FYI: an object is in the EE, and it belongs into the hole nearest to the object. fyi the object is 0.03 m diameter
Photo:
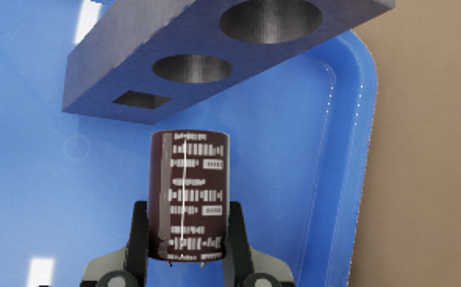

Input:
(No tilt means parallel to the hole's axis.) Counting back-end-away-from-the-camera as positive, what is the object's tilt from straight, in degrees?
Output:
8 degrees
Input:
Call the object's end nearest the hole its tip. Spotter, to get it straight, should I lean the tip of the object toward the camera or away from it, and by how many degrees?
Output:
Away from the camera, 8°
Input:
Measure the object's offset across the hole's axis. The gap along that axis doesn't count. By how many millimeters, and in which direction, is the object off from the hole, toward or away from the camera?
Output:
13 mm toward the camera
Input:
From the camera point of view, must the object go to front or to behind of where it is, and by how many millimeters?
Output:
To behind, 13 mm
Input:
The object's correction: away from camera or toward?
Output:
Away from the camera.
